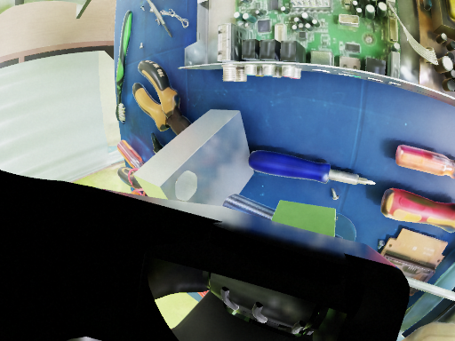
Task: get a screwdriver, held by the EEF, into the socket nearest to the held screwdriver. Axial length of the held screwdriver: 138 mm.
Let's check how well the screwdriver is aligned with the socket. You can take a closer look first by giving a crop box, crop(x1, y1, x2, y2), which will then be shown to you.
crop(140, 130, 240, 230)
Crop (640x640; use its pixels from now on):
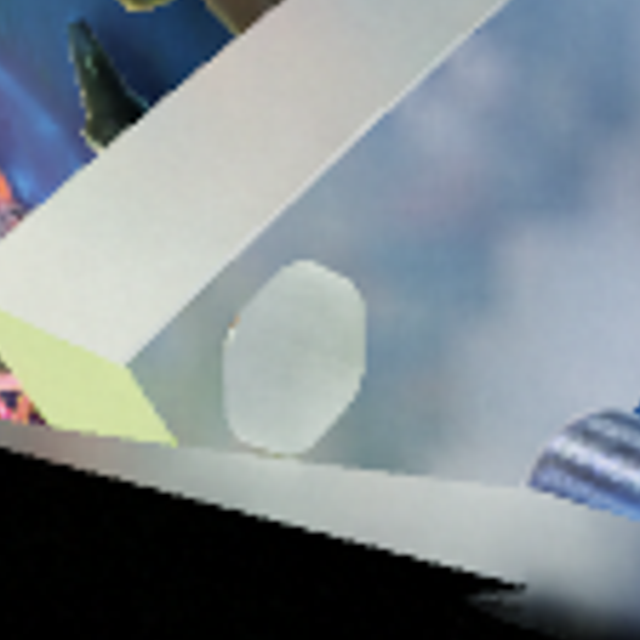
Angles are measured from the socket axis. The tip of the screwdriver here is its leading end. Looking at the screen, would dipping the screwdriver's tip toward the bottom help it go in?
Yes
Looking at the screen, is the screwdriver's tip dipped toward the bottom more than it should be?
No
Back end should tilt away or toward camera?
away
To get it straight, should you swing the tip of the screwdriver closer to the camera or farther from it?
closer
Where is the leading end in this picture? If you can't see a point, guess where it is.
(568, 485)
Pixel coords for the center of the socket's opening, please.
(297, 360)
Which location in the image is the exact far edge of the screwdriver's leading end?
(614, 501)
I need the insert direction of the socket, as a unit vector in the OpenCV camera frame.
[-0.81, -0.21, 0.55]
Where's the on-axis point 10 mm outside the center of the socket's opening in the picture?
(372, 388)
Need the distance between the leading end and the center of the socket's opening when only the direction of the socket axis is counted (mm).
32.3
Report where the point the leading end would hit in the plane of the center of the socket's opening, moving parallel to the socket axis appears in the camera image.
(294, 381)
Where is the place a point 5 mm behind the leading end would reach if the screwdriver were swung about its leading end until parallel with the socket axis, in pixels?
(619, 503)
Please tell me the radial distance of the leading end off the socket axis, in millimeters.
2.2
